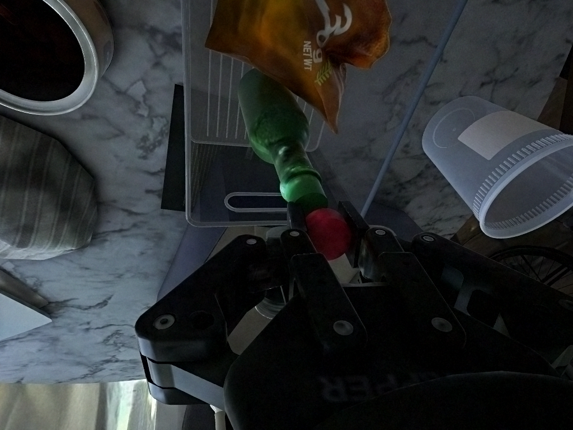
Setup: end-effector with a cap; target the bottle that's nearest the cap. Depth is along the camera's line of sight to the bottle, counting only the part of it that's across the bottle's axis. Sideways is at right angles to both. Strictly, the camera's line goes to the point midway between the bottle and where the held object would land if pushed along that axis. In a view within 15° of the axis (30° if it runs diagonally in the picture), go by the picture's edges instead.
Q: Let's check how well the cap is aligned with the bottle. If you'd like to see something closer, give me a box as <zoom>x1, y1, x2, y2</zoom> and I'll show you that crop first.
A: <zoom>270, 180, 380, 290</zoom>
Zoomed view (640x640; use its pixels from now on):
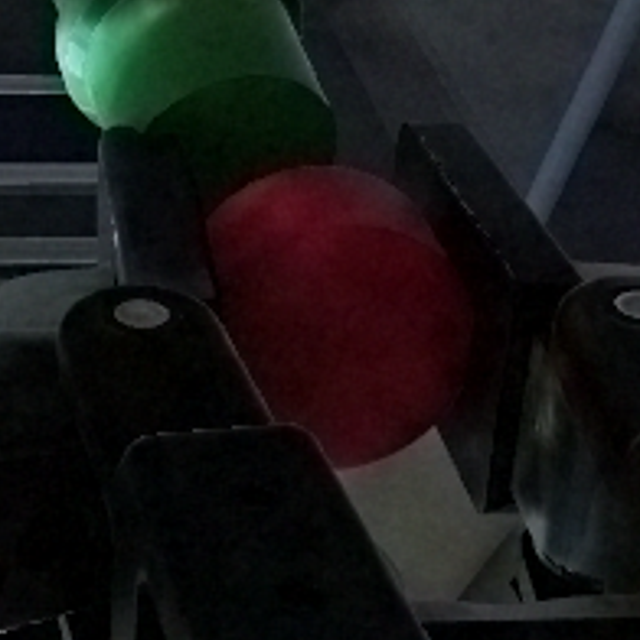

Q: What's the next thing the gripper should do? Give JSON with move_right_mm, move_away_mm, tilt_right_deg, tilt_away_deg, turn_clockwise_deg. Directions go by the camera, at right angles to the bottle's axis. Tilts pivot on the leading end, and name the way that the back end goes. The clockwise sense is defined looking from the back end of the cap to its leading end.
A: {"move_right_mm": -1.9, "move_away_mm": -3.1, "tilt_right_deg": 0, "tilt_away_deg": 19, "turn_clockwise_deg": 0}
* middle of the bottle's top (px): [233, 162]
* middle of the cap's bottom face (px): [307, 284]
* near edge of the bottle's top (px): [200, 86]
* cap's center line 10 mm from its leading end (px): [331, 337]
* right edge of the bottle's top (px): [335, 118]
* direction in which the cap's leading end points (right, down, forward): [-0.10, -0.42, 0.90]
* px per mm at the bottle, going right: 10.4
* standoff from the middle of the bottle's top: 1.5 cm
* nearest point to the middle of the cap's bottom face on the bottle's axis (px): [279, 271]
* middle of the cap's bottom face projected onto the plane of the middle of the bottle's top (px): [259, 175]
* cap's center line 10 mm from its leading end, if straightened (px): [342, 363]
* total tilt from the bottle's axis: 19 deg
